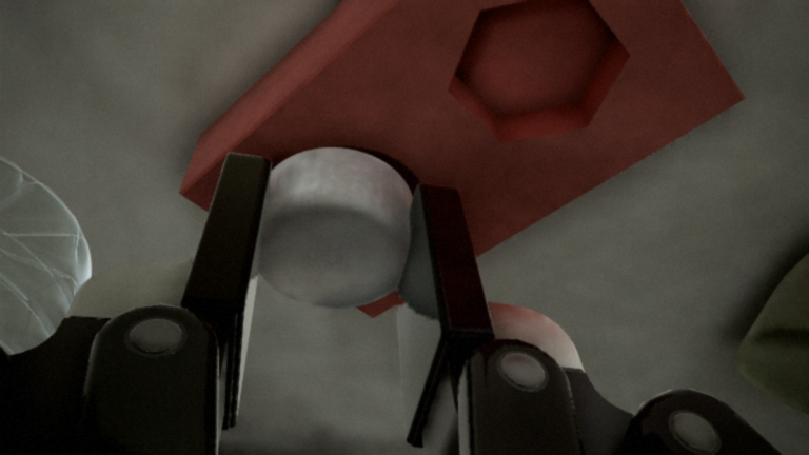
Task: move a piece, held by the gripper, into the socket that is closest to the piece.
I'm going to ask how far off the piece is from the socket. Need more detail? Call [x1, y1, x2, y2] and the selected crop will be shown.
[150, 0, 510, 360]
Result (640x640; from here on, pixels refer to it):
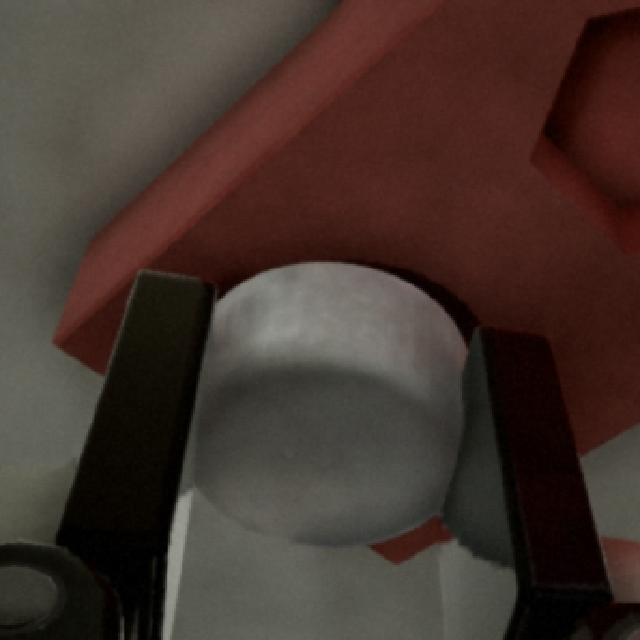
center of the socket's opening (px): x=356, y=368
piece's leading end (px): x=333, y=370
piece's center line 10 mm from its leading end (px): x=325, y=442
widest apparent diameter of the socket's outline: 274 px
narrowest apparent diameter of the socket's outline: 199 px
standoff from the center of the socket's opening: 5.2 mm
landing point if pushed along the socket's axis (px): x=337, y=336
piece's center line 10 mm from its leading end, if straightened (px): x=325, y=442
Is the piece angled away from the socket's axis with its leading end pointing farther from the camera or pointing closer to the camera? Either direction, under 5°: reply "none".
none
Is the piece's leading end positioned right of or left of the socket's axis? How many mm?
left, 2.4 mm
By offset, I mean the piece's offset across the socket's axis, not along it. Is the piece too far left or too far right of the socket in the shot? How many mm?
Left, 2.4 mm
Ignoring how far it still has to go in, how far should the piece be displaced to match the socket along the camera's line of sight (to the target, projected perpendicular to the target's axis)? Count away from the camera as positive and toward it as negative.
+4.3 mm
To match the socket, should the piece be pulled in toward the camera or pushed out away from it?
Pushed out
